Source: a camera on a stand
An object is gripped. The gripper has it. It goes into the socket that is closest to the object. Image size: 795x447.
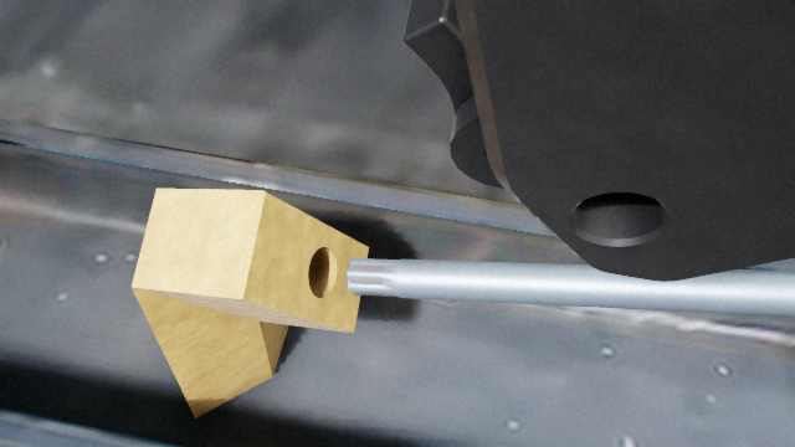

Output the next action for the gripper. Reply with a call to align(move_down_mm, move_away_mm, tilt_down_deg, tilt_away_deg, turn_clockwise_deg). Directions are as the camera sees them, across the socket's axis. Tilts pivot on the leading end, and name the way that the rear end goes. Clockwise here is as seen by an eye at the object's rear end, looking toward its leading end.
align(-0.3, -0.5, 2, -12, 0)
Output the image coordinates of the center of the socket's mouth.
x=323, y=272
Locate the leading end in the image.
x=350, y=276
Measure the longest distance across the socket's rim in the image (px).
52
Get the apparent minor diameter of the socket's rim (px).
28
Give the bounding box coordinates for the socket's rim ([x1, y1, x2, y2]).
[308, 246, 337, 298]
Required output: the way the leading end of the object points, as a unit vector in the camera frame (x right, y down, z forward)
[-0.96, -0.02, 0.27]
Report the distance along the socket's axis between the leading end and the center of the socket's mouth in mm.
7.2 mm
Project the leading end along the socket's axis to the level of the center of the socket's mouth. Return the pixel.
x=324, y=274
